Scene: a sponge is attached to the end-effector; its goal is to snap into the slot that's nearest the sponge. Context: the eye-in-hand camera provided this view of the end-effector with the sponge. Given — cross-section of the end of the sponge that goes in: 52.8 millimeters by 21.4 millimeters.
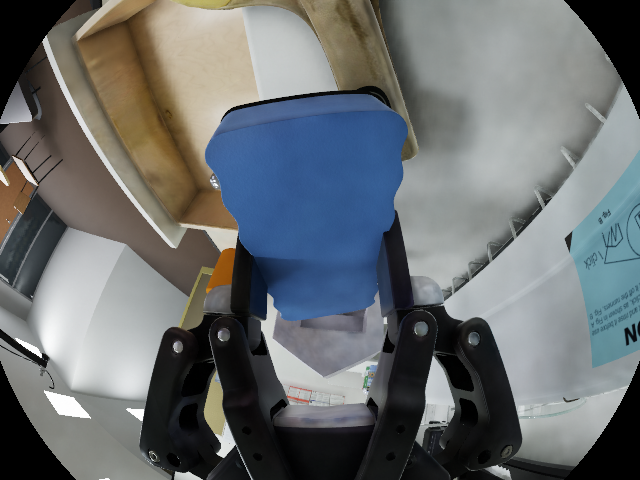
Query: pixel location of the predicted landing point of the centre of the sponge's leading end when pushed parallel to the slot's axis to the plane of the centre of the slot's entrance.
[329, 315]
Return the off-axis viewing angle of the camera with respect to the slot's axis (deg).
17 deg
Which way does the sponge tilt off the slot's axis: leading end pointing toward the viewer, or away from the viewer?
Toward
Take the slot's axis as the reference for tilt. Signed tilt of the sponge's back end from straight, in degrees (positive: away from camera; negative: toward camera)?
+7°
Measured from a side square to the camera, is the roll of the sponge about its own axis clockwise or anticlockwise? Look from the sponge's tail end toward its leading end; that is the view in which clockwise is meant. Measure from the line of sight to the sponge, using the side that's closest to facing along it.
Anticlockwise
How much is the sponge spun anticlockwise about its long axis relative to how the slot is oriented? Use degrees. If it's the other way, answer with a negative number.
16
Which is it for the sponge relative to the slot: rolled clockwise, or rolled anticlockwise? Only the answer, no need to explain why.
Anticlockwise
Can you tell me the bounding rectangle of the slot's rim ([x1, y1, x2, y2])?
[290, 297, 367, 332]
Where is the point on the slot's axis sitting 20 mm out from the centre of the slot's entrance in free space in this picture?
[328, 306]
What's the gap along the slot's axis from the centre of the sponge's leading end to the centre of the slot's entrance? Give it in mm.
Unclear at this size: about 18 to 36 mm. A closer look would help.
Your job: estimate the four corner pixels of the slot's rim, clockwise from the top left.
[295, 297], [367, 303], [366, 332], [290, 326]
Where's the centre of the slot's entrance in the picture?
[329, 315]
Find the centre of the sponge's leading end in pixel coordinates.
[326, 299]
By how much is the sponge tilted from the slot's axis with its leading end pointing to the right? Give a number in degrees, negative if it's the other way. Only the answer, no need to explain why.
-1
